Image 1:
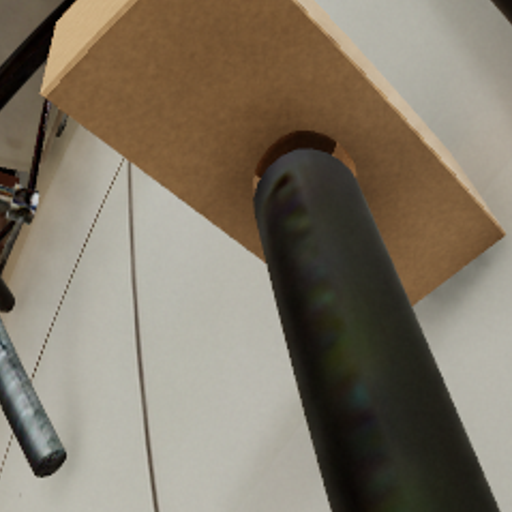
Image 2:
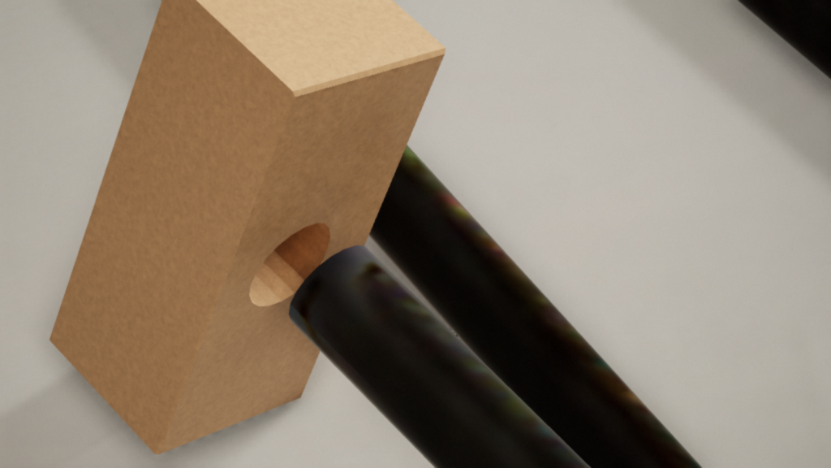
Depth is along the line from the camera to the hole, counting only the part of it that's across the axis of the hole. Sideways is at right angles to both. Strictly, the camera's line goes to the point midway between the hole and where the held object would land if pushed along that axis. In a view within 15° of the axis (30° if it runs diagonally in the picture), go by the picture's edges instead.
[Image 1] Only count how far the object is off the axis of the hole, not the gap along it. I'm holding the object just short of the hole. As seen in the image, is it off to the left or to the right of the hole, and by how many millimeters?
To the left, 0.9 mm

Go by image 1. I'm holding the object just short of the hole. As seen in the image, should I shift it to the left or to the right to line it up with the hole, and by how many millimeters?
To the right, 0.9 mm

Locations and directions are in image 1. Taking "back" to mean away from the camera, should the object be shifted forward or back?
back

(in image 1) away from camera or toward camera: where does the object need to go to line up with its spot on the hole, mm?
away from camera, 2.8 mm

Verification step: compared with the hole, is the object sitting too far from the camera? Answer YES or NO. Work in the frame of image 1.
NO

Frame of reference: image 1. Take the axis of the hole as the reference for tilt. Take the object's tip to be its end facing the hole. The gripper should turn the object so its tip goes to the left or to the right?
So the tip goes to the left.

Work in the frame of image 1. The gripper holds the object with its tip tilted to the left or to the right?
The tip is tilted to the right.
